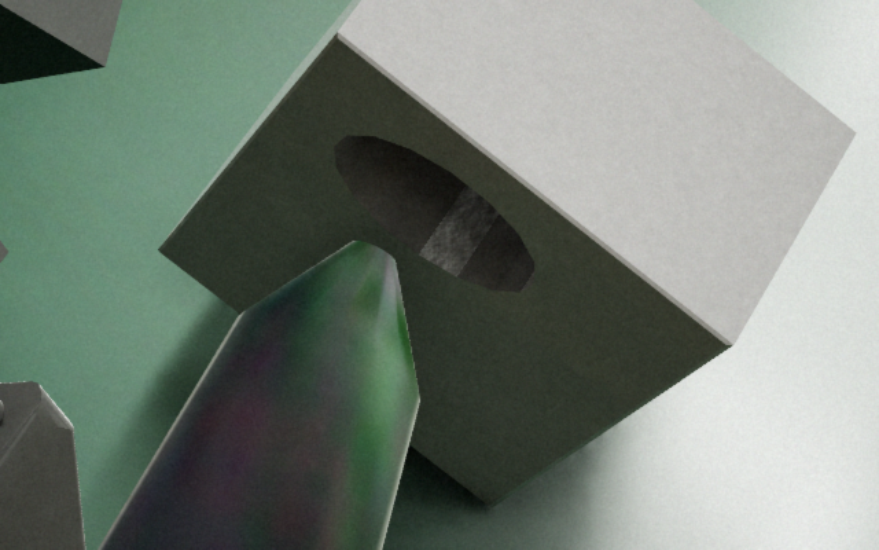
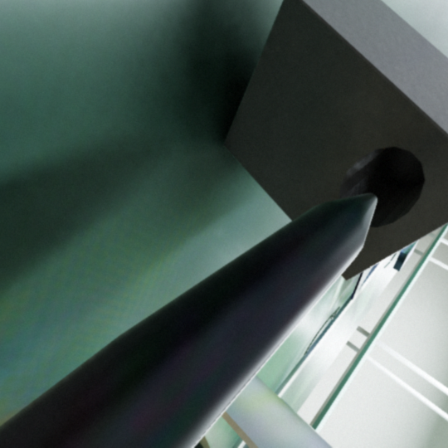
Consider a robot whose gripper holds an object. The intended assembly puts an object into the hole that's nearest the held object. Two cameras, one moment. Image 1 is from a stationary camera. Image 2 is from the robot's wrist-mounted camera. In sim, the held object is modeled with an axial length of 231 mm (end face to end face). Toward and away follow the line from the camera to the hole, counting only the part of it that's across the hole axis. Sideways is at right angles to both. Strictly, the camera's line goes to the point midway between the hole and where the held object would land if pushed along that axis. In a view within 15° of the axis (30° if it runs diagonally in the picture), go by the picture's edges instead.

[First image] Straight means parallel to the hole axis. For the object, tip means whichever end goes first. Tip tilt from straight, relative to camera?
2° toward the camera.
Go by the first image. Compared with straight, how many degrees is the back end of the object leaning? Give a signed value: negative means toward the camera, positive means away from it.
+2°
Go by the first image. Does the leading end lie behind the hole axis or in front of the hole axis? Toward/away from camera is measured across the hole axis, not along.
In front
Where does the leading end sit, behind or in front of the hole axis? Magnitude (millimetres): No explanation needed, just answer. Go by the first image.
0.9 mm in front
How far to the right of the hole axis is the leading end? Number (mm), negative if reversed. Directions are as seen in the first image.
-4.5
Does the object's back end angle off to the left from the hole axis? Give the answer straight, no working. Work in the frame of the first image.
No
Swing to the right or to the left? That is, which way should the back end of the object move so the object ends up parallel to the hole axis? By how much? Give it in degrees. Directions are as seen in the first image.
11° left
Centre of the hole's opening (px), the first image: (434, 214)
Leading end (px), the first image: (373, 253)
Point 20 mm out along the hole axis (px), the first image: (373, 303)
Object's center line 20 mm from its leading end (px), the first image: (329, 358)
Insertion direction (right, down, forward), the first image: [0.48, -0.71, 0.52]
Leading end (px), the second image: (369, 200)
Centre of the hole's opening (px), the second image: (376, 190)
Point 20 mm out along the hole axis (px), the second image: (349, 216)
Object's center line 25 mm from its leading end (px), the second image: (319, 244)
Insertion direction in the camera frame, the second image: [0.66, -0.45, 0.59]
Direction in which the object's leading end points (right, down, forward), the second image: [0.73, -0.53, 0.43]
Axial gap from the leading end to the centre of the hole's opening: 13.1 mm
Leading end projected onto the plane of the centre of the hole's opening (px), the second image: (386, 184)
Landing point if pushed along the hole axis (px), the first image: (413, 196)
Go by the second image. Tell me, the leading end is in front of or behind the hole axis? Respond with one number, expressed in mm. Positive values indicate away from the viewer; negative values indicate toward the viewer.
-4.5
